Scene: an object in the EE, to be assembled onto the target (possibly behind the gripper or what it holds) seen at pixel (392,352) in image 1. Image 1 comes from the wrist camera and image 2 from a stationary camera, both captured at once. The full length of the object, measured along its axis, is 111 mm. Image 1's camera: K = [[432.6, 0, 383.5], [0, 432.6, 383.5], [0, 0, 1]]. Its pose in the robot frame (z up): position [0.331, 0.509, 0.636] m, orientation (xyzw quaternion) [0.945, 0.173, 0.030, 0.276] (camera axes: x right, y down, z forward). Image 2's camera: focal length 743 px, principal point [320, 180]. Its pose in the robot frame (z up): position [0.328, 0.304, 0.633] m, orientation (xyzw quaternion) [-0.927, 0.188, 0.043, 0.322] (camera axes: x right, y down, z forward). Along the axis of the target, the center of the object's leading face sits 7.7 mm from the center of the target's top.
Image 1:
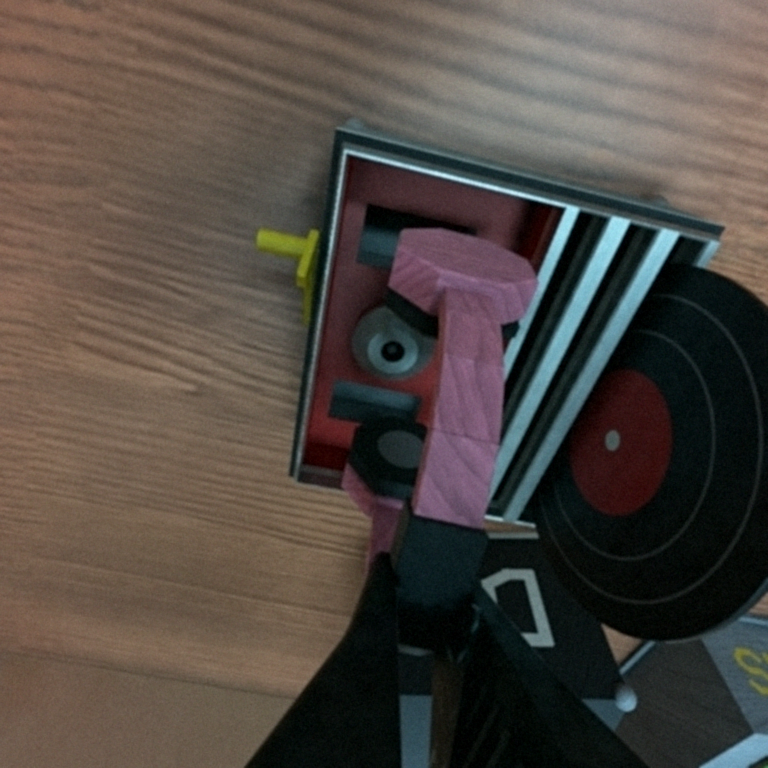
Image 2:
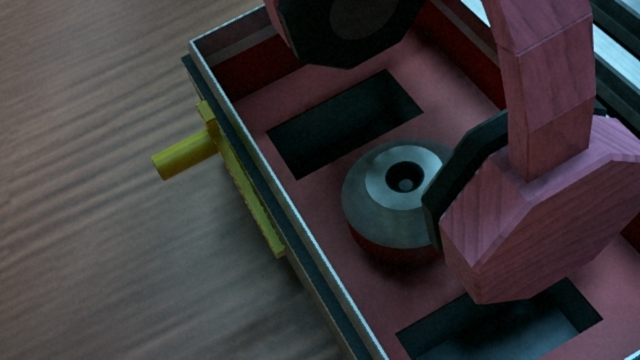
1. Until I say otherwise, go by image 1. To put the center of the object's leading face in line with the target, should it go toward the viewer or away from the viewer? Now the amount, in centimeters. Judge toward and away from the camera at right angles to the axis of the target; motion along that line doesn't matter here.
0.00 cm
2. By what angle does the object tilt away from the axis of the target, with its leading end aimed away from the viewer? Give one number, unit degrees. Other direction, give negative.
-2
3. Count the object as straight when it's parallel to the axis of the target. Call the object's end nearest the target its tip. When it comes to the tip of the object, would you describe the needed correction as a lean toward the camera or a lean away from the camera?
Away
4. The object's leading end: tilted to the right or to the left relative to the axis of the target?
Right
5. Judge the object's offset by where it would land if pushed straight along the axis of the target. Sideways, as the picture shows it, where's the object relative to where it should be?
Too far right
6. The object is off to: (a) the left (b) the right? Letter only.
b
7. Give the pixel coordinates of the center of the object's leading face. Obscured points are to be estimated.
[423, 359]
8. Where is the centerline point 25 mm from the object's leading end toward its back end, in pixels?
[422, 393]
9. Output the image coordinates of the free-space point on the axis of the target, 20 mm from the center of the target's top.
[391, 375]
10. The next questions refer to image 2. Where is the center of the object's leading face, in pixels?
[435, 129]
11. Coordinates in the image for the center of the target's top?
[404, 176]
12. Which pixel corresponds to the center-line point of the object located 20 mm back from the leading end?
[428, 82]
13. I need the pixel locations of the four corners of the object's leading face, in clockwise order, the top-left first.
[313, 33], [372, 1], [599, 257], [523, 304]
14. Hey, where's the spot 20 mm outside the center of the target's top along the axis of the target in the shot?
[396, 130]
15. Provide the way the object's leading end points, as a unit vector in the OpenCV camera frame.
[0.22, 0.53, 0.82]
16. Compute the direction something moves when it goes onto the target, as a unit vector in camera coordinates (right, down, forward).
[0.20, 0.58, 0.79]
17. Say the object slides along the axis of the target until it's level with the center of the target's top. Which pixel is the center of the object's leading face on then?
[437, 146]
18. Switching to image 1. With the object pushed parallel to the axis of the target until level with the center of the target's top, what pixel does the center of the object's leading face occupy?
[423, 351]
